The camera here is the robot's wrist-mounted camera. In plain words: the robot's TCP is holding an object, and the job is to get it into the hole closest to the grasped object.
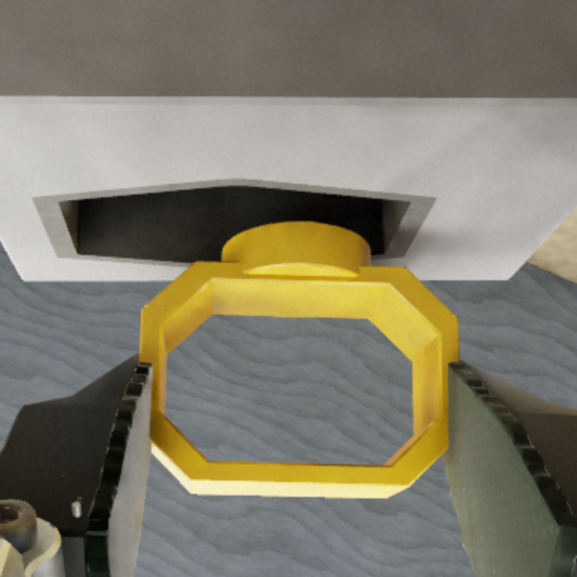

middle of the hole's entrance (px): [233, 229]
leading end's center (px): [295, 252]
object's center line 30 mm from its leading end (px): [294, 433]
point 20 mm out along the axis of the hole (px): [235, 352]
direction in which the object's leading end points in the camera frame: [0.02, -0.99, 0.16]
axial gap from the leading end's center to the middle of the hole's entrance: 1.5 mm
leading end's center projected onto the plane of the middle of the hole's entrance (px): [295, 244]
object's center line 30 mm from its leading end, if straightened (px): [300, 433]
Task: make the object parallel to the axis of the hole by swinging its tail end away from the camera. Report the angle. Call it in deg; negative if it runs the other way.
-1.1
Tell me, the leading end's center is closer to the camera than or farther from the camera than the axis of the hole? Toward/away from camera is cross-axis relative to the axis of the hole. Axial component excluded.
farther
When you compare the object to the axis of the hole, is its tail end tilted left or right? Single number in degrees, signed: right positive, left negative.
-1.9
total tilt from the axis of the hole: 2.2°
